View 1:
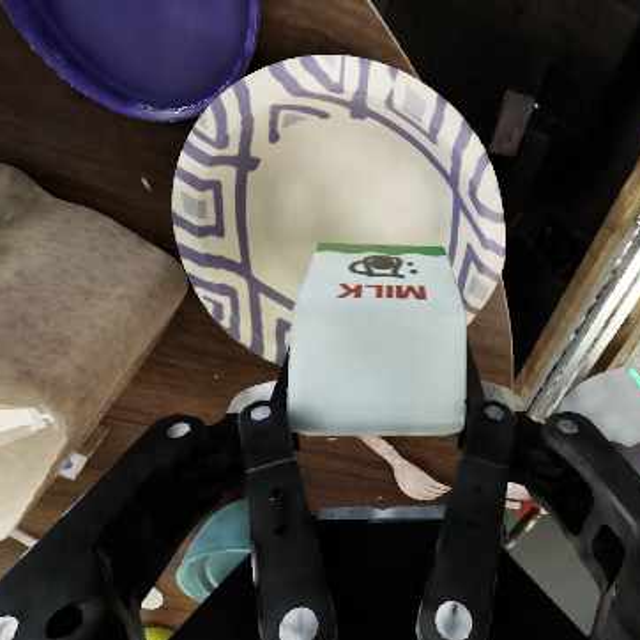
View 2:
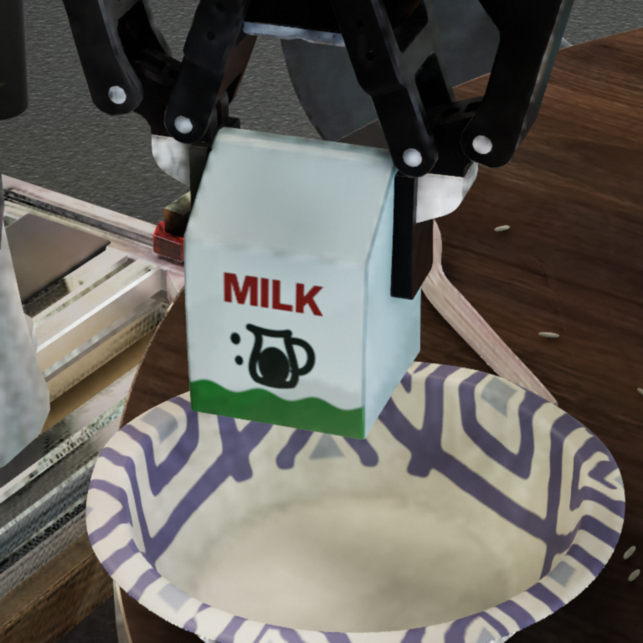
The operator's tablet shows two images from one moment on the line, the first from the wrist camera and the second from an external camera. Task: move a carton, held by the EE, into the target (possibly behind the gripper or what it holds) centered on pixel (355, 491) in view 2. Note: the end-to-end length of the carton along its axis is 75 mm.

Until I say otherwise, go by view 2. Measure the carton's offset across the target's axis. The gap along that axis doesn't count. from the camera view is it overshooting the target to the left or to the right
to the left
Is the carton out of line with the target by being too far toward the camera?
No
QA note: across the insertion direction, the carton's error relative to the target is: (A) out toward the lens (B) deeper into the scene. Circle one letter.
B
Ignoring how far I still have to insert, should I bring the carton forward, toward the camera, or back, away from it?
I should bring it forward.
